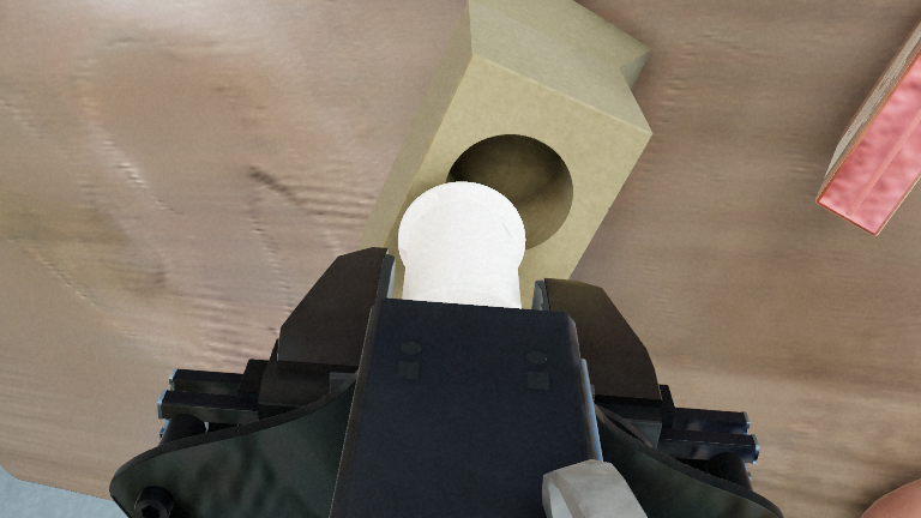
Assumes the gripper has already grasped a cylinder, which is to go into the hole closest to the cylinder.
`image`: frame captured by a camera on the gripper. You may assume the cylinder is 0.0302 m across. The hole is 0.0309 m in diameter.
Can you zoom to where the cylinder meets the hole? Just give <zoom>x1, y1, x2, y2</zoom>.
<zoom>290, 80, 650, 440</zoom>
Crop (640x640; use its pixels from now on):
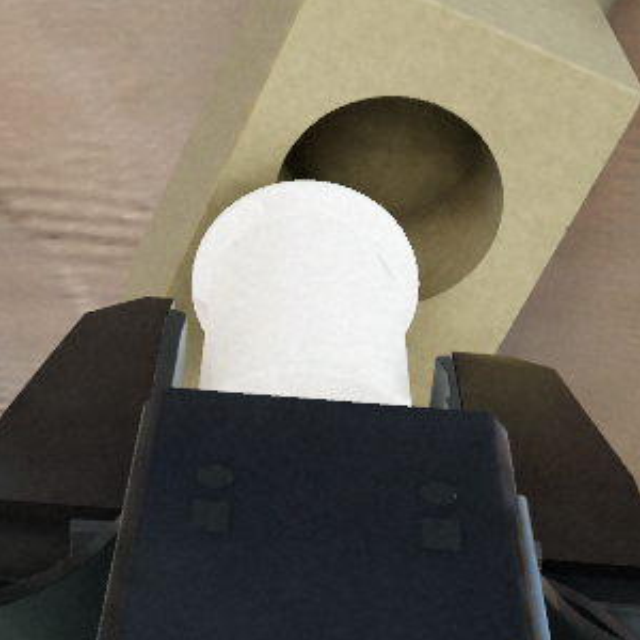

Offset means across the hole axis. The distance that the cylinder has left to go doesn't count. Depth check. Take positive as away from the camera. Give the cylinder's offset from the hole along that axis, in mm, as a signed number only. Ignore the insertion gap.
+8.7

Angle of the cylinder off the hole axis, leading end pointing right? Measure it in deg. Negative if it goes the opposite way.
1

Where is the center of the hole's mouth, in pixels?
(388, 204)

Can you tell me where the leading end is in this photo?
(305, 282)

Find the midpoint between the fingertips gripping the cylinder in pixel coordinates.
(305, 406)

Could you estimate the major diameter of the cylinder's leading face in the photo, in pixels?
225

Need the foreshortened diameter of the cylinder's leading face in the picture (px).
200

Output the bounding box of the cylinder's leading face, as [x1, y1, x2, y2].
[193, 179, 417, 379]

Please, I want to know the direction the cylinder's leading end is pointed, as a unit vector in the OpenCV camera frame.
[0.00, -0.47, 0.88]

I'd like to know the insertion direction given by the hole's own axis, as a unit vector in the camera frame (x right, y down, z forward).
[-0.01, -0.47, 0.88]

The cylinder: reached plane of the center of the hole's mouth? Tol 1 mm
no

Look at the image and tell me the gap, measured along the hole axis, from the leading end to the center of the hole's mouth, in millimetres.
4.3

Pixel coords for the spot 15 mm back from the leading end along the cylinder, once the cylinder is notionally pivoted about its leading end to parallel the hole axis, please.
(306, 336)

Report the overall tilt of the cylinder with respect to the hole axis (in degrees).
1

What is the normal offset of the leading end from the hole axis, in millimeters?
14.7
